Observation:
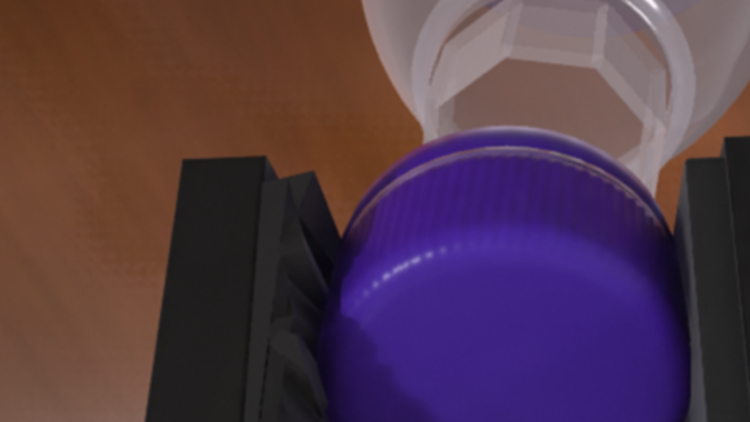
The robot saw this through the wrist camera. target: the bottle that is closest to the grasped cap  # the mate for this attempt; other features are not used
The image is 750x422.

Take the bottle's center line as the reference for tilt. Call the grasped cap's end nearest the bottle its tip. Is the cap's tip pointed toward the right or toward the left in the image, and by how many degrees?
Toward the left, 5°
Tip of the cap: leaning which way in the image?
Left
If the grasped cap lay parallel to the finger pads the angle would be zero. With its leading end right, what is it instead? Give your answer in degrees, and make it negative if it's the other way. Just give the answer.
-1
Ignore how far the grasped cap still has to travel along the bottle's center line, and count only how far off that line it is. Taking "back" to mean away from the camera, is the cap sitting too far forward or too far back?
too far back
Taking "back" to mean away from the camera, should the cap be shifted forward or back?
forward
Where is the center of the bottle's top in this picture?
(541, 157)
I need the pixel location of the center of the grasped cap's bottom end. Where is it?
(507, 271)
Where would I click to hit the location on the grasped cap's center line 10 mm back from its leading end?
(506, 341)
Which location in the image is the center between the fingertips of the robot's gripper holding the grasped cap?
(504, 228)
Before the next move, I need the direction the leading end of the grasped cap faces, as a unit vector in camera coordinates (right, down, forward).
[0.00, -0.50, 0.87]
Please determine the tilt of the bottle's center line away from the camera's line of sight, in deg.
30
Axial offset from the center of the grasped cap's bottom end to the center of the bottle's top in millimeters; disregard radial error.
14.1 mm
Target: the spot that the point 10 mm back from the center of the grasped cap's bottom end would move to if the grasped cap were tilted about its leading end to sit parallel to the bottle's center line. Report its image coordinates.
(495, 340)
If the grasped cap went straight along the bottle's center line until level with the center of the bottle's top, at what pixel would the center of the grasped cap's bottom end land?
(522, 189)
